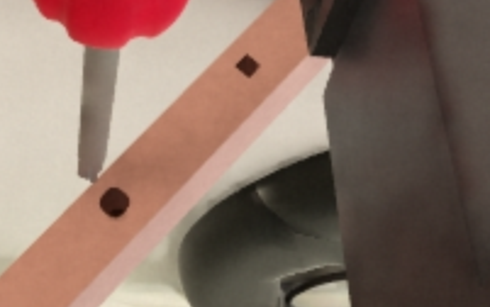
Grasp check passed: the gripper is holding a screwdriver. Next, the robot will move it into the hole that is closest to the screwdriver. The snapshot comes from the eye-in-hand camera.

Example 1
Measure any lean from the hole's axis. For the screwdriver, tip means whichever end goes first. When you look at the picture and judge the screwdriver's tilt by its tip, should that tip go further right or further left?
The tip should go further right.

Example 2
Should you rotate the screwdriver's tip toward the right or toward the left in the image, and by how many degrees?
Toward the right, 6°

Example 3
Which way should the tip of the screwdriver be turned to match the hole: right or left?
Right

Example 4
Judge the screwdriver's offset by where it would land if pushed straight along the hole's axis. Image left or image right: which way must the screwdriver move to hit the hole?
Image right

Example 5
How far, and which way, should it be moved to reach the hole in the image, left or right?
4 mm right

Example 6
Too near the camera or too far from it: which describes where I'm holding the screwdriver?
Too far from it.

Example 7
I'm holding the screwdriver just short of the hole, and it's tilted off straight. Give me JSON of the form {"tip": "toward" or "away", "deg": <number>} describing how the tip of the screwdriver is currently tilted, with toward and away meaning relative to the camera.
{"tip": "away", "deg": 3}

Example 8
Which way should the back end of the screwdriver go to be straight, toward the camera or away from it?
Away from the camera, by 3°.

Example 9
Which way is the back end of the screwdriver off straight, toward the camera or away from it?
Toward the camera, by 3°.
